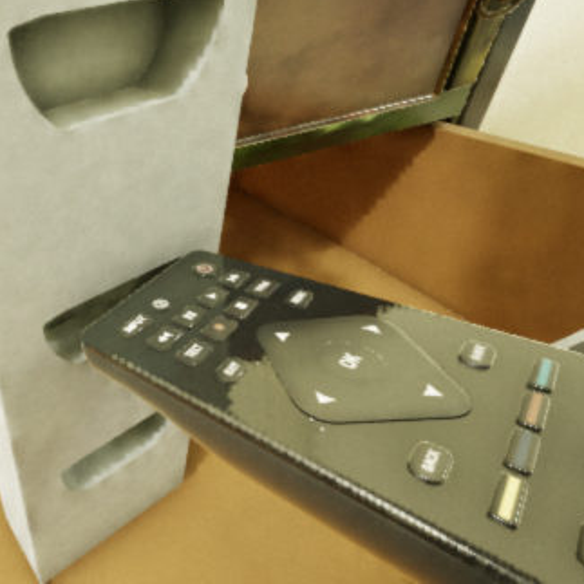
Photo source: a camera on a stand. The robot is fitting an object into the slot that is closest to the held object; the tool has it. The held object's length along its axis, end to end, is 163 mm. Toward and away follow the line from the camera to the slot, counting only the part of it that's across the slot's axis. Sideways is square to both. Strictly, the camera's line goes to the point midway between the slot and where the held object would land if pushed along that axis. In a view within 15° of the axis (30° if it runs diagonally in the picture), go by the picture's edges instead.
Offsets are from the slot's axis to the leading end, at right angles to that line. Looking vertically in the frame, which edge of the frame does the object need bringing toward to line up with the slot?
The bottom edge

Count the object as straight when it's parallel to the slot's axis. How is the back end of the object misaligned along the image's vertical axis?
Tilted up

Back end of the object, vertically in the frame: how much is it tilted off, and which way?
13°, up

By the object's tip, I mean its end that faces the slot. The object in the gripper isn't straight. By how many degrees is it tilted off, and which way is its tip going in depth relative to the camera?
2°, tip toward the camera

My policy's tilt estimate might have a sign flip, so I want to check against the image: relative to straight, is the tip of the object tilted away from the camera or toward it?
The tip is tilted toward the camera.
